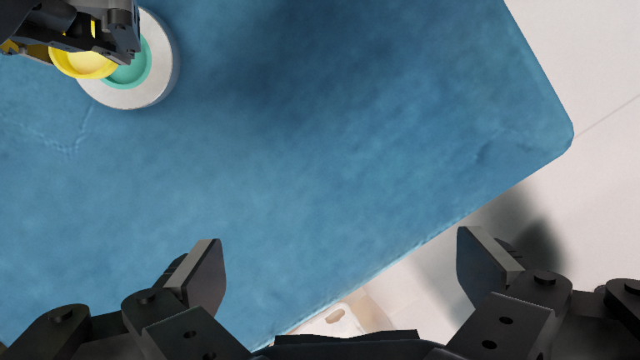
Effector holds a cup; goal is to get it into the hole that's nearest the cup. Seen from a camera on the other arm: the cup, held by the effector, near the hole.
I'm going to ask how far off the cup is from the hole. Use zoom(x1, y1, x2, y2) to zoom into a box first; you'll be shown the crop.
zoom(40, 0, 170, 130)
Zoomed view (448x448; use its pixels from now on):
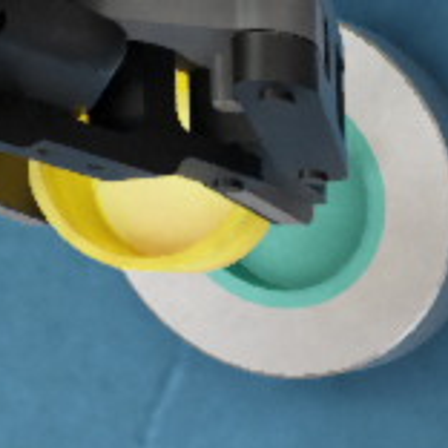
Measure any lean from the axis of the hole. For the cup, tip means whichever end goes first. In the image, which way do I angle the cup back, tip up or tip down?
Tip up
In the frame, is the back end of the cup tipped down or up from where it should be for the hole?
up
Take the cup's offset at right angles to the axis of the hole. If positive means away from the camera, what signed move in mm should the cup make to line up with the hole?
-4 mm
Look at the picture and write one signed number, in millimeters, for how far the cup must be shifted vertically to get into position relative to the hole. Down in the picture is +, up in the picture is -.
+1 mm
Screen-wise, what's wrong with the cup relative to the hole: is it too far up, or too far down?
It's too far up on the screen.
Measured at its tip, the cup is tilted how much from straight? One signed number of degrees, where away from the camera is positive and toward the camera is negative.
+4°
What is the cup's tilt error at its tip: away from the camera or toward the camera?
The tip is off by 4° away from the camera.
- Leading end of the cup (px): [185, 180]
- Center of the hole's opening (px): [274, 194]
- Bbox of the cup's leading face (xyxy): [88, 85, 282, 275]
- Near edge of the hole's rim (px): [368, 203]
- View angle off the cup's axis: 28 deg
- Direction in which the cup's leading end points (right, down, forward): [-0.07, -0.04, 1.00]
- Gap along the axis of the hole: 3.2 cm
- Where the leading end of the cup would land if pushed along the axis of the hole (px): [258, 187]
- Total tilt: 13 deg
